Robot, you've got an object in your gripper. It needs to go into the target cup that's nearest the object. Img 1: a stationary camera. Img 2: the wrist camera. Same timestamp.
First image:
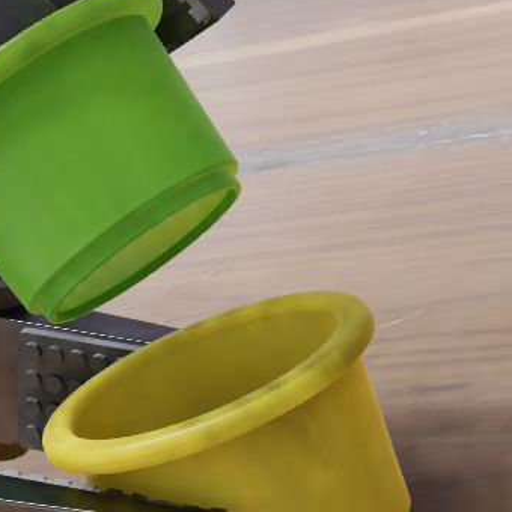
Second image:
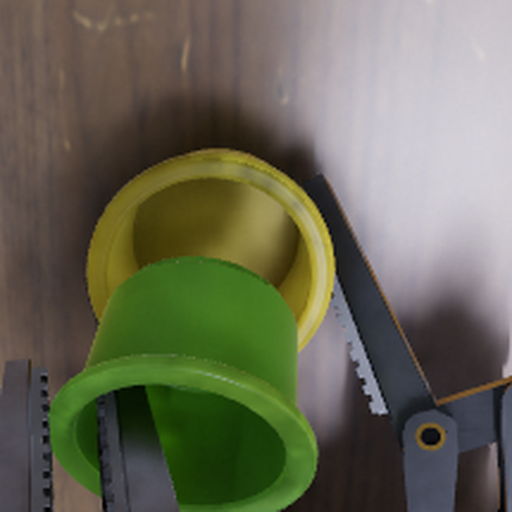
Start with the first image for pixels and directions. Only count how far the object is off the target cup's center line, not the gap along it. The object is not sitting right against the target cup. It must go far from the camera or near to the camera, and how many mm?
Near to the camera, by 1.5 mm.
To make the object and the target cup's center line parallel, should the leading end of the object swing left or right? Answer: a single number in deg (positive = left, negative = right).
12.1
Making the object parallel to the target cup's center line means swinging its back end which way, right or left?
right
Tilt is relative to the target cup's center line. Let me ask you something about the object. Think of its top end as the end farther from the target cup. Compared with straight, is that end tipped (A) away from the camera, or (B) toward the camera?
A
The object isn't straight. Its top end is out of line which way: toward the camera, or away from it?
away
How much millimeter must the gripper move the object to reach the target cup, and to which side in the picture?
1.1 mm to the right
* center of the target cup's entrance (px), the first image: [203, 368]
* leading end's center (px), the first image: [146, 255]
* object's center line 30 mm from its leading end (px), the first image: [36, 100]
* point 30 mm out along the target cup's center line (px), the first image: [129, 194]
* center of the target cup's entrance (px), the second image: [206, 279]
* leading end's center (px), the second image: [200, 319]
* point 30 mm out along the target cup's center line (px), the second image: [197, 330]
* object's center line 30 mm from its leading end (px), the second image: [179, 436]
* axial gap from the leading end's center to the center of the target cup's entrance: 19.8 mm
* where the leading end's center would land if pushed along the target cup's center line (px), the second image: [206, 286]
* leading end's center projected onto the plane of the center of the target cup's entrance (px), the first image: [196, 368]
